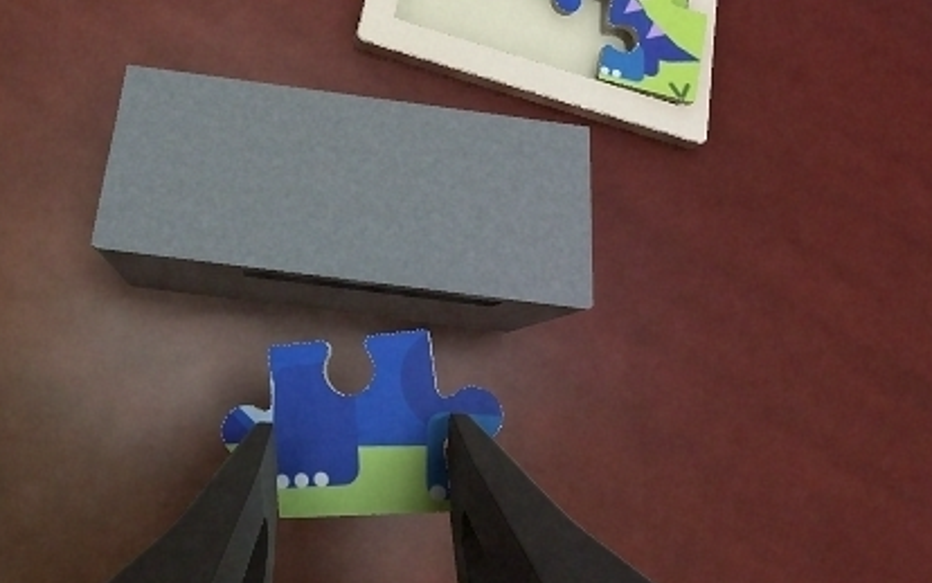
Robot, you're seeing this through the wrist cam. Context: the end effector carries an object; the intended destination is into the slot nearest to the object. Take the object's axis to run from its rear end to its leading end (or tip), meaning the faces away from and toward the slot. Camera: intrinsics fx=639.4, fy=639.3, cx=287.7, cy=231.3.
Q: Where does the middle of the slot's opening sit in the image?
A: (371,289)

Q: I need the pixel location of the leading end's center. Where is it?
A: (347,339)

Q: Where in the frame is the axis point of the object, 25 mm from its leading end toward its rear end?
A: (361,486)

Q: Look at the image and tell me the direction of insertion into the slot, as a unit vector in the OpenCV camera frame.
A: [0.11, -0.96, 0.27]

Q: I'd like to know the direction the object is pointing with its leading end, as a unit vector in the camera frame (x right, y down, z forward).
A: [-0.07, -0.95, 0.29]

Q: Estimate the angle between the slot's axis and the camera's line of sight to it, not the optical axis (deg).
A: 78°

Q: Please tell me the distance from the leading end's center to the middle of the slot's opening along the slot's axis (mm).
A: 12.3 mm

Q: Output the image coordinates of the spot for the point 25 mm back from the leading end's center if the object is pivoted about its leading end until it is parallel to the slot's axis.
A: (334,485)

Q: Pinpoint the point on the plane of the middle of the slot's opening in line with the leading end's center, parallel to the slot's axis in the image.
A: (352,273)

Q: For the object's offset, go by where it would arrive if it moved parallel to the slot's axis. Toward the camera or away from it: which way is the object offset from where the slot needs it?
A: Toward

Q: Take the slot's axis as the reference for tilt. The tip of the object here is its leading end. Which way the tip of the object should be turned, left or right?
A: It should be turned to the right.

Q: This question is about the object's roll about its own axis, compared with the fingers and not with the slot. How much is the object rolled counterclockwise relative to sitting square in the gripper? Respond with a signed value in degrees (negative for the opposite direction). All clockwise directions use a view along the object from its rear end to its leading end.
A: 12

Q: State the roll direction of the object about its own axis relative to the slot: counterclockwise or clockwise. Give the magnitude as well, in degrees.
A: counterclockwise, 21°

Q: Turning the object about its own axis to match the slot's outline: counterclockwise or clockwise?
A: clockwise
